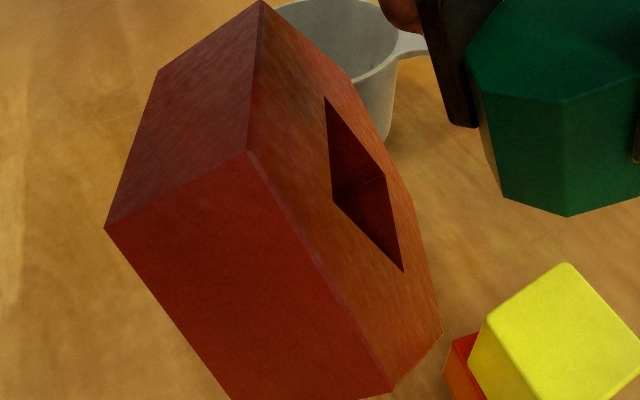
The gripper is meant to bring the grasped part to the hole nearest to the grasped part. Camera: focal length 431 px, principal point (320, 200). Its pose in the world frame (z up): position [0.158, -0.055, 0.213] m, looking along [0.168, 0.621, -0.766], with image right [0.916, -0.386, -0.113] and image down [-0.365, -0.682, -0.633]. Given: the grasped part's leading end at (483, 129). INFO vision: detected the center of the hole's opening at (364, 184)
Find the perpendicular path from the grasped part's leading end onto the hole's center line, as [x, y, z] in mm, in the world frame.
[1.9, 1.3, -2.7]
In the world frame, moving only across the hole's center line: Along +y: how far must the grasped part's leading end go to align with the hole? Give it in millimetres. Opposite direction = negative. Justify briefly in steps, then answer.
Move down in the image ≈ 0.7 mm, along [0.03, -0.78, -0.62]
Move farther from the camera ≈ 3.4 mm, along [0.53, 0.54, -0.65]
y: 0.7 × -0.78 + 3.4 × 0.54 = 1.3 mm
Final answer: 1.3
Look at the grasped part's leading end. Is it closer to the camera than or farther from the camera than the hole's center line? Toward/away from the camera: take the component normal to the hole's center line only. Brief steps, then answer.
Leading end at (483, 129), hole at (364, 184)
Gap along the axis ≈ 33.8 mm
Pushed straight in, it lands at (360, 184)
Its miss has a component of 3.6 px closer to the camera
Scale that way ≈ 1.05 px/mm
Offset = 3.6 / 1.05 = 3.4 mm
Final answer: closer
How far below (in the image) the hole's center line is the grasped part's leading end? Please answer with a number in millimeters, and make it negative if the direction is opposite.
-0.7
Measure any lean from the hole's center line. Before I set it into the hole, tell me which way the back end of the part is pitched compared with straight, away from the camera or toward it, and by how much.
Away from the camera by 6°
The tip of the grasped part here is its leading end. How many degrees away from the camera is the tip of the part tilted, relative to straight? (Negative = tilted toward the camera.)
-6°
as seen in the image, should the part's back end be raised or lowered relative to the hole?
it should be raised.
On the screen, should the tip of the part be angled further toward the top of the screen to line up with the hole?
No
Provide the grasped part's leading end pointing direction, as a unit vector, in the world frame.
[-0.90, 0.31, -0.32]
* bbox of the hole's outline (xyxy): [323, 95, 404, 274]
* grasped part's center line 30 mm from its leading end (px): (620, 80)
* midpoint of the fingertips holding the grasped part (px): (563, 119)
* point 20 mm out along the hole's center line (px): (432, 155)
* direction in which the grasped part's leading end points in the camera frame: [-0.90, 0.32, 0.29]
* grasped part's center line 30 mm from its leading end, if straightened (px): (621, 68)
